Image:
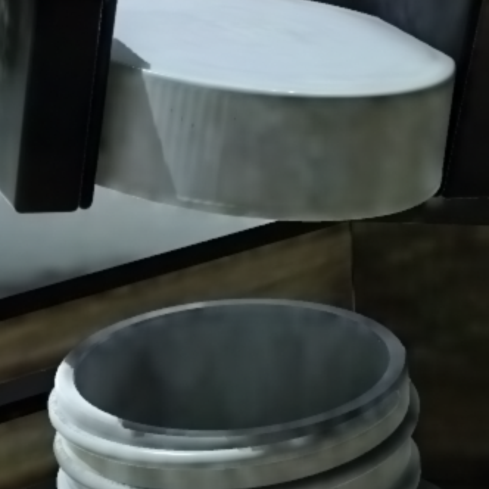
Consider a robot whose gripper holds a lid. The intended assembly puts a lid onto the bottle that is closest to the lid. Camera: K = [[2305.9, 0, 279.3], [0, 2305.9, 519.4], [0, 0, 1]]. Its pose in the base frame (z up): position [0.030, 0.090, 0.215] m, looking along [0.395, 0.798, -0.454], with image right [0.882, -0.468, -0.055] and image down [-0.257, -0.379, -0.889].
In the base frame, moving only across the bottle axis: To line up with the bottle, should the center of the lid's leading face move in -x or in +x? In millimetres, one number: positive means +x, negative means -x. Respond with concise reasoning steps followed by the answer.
Move right ≈ -1.7 mm, along [0.90, -0.43, 0.00]
Move away from the camera ≈ -5.2 mm, along [0.43, 0.90, 0.00]
x: -1.7 × 0.9 + -5.2 × 0.43 = -3.8 mm
=> -3.8

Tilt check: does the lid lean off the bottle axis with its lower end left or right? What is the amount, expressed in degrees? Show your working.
Lower end at x=236, y=154
10 mm back along its center line: x=248, y=52
If it were straight, that would be at x=229, y=52
The difference has a component of 18.9 px right
At about 10.55 px/mm, that's 18.9 / 10.55 = 1.8 mm
Its upper end leans asin(1.8 / 10) = 10° that way, so its lower end points left
=> left, 10°

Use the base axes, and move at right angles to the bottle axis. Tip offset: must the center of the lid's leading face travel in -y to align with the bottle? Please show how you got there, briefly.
Move right ≈ -1.7 mm, along [0.90, -0.43, 0.00]
Move away from the camera ≈ -5.2 mm, along [0.43, 0.90, 0.00]
y: -1.7 × -0.43 + -5.2 × 0.9 = -3.9 mm
=> yes

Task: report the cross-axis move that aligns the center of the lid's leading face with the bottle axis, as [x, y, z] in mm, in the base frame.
[-3.8, -3.9, 0.0]

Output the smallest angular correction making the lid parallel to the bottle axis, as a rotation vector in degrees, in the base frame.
[-3, -10, 0]

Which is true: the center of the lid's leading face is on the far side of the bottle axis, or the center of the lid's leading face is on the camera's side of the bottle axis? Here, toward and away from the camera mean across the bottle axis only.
far side

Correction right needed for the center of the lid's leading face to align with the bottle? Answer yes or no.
no

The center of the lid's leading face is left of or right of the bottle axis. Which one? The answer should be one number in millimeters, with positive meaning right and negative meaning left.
1.7

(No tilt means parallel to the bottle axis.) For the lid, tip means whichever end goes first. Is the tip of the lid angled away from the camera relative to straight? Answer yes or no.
no

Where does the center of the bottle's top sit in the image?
x=233, y=364

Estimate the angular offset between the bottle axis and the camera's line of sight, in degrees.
67°

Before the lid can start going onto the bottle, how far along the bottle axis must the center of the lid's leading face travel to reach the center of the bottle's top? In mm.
19.7 mm

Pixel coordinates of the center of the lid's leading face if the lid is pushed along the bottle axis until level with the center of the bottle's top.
x=248, y=343

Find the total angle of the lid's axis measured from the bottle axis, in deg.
10°
